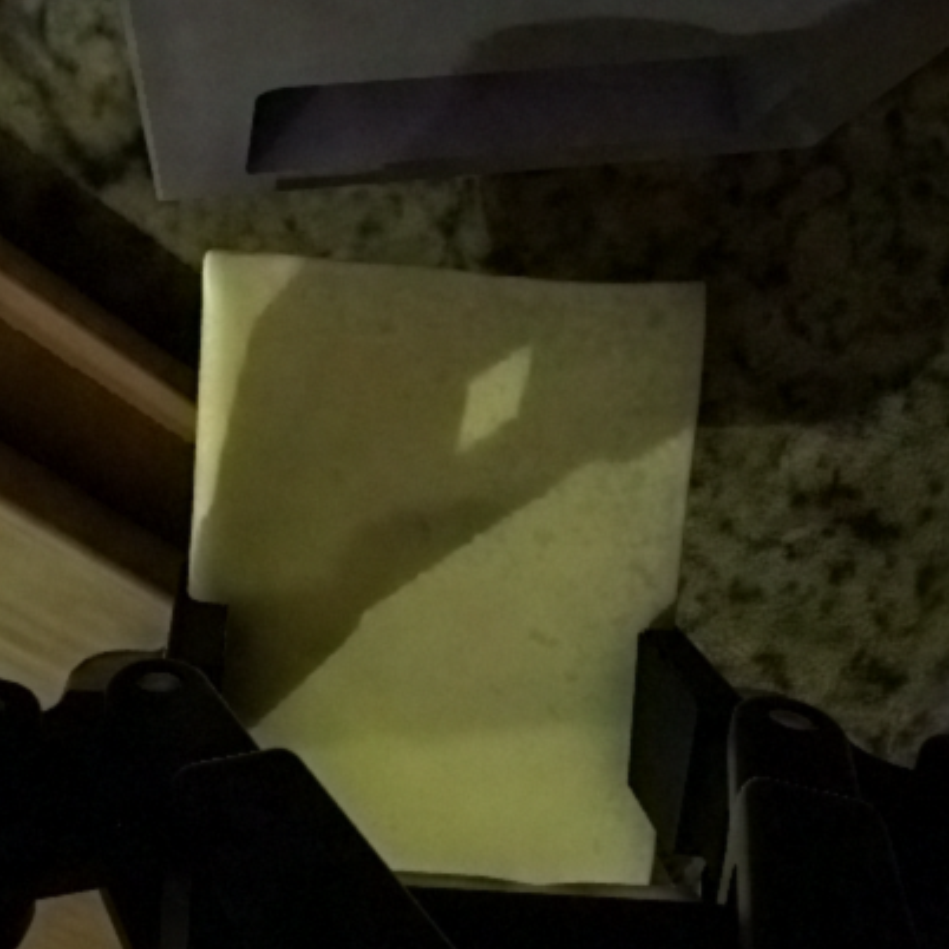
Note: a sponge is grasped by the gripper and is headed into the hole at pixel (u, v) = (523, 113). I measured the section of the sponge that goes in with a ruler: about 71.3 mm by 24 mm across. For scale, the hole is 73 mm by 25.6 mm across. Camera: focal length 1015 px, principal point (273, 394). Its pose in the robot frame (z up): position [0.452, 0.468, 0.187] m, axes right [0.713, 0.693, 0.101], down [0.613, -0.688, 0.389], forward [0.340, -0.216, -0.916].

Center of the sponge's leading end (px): (444, 269)
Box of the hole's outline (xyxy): [247, 43, 847, 174]
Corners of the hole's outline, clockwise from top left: (251, 90), (847, 43), (742, 133), (247, 174)
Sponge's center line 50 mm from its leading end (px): (419, 603)
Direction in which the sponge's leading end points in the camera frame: [0.06, -1.00, -0.05]
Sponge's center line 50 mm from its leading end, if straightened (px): (492, 614)
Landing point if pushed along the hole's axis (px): (431, 176)
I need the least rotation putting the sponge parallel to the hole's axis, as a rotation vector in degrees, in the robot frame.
[-13, -7, 7]
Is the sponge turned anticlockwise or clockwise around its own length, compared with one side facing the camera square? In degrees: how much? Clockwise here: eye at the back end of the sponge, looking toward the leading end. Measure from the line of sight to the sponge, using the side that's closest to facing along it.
Clockwise, 10 deg
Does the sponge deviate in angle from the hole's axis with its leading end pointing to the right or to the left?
Right
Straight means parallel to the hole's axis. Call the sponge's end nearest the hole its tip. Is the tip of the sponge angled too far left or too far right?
Too far right
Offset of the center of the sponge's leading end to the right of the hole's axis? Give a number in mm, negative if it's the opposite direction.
-14
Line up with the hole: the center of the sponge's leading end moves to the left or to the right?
Right
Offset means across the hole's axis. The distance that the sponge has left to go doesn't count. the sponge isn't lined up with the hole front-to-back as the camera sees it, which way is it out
back, away from the camera
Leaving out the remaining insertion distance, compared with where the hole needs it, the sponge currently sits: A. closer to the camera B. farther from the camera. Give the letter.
B
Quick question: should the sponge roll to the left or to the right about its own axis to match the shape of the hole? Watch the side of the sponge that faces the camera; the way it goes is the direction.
Right
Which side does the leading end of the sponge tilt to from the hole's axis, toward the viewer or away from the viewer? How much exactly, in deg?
Toward, 10 deg
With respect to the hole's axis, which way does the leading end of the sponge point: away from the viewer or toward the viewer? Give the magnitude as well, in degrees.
Toward, 10 deg
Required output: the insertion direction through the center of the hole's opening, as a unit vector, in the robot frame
[-0.62, 0.57, -0.55]
